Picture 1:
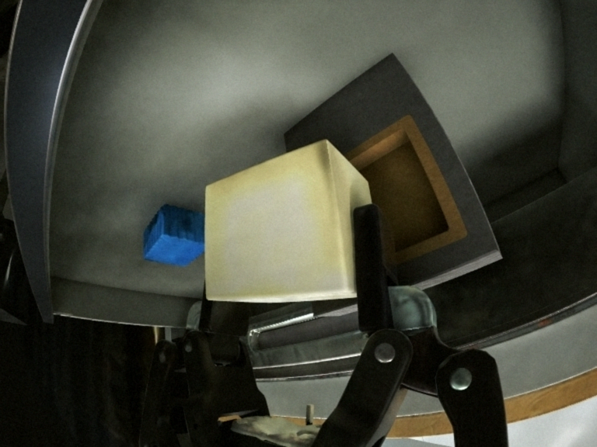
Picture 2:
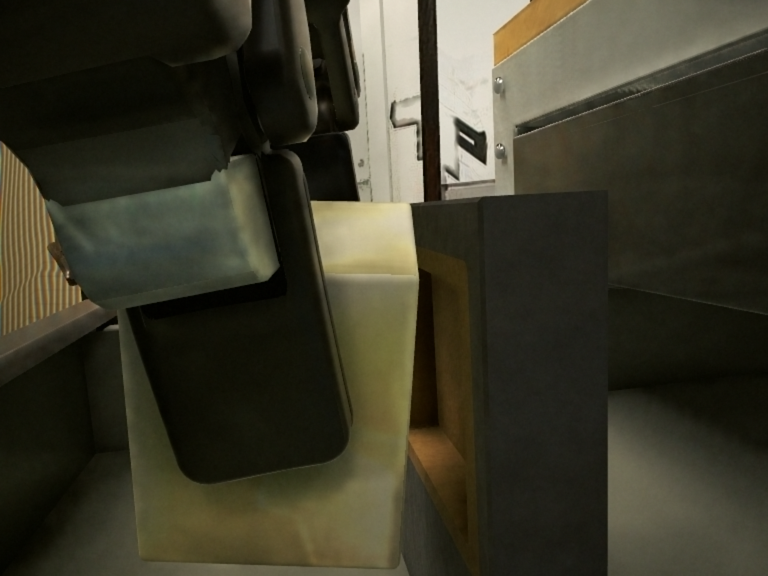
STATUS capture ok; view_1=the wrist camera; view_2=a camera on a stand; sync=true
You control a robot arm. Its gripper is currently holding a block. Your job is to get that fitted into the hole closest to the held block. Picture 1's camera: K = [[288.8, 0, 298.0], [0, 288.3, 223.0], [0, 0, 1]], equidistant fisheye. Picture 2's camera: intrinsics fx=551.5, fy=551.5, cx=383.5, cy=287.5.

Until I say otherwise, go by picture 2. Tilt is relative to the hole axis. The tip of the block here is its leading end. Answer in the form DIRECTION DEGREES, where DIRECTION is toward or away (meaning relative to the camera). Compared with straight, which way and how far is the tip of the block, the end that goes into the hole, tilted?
toward 9

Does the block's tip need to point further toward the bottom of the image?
No

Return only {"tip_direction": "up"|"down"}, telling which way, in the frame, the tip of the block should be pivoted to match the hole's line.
{"tip_direction": "up"}

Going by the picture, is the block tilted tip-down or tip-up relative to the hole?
tip-down

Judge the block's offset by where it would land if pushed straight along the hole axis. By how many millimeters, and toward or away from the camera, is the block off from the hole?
25.9 mm toward the camera.

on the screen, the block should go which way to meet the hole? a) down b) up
a

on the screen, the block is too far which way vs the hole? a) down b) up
b

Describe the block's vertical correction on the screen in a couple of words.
Move it down
